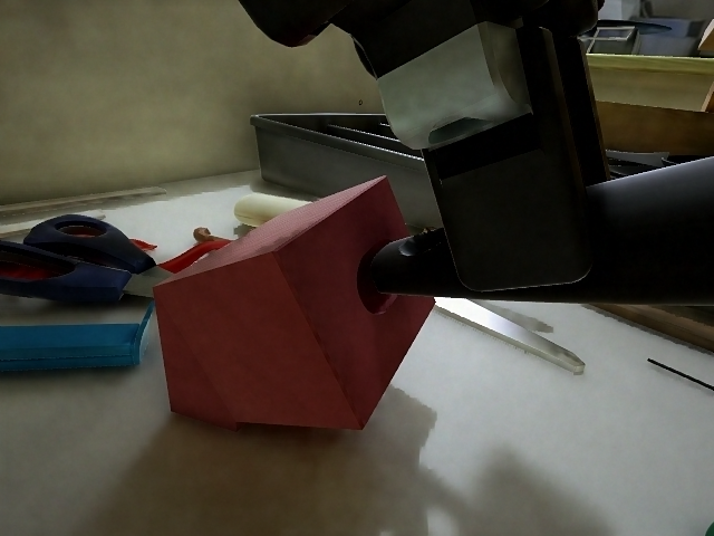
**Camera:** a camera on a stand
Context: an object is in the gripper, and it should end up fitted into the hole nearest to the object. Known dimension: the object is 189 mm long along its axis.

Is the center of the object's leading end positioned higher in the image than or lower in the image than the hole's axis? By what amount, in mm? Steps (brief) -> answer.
Leading end at [386, 266], hole at [383, 274]
Gap along the axis ≈ 0.5 mm
Pushed straight in, it lands at [385, 266]
Its miss has a component of 7.5 px up in the image
Scale that way ≈ 3.85 px/mm
Offset = 7.5 / 3.85 = 1.9 mm
=> Higher, 1.9 mm
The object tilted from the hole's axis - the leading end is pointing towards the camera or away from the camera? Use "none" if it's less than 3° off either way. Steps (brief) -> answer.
If it were straight, the object would be seen about 60° from end-on
It's seen about 55° from end-on
Its tail end leans 60 - 55 = 5° towards the camera, so its leading end points away from the camera
=> Away
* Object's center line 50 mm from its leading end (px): [612, 239]
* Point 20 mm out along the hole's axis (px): [456, 260]
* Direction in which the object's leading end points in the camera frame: [-0.77, 0.09, 0.64]
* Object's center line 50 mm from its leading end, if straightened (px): [610, 218]
